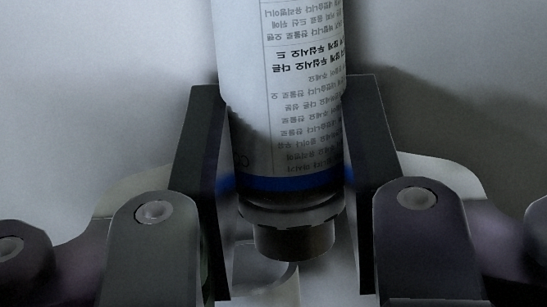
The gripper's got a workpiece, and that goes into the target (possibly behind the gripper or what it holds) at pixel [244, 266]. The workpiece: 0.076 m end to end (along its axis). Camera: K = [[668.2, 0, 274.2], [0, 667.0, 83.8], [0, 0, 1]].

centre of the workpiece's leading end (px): (294, 241)
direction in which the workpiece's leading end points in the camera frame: [0.08, 0.96, 0.28]
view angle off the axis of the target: 59.2 deg
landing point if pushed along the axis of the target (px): (296, 256)
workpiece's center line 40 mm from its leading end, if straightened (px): (274, 51)
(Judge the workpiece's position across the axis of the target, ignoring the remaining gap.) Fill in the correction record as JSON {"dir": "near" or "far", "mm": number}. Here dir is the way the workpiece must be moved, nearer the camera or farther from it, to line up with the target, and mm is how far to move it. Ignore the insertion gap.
{"dir": "near", "mm": 1.2}
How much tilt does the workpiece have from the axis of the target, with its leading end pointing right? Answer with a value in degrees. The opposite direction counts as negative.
-1.5
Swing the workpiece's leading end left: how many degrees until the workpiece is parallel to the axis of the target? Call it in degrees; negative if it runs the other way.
-1.5
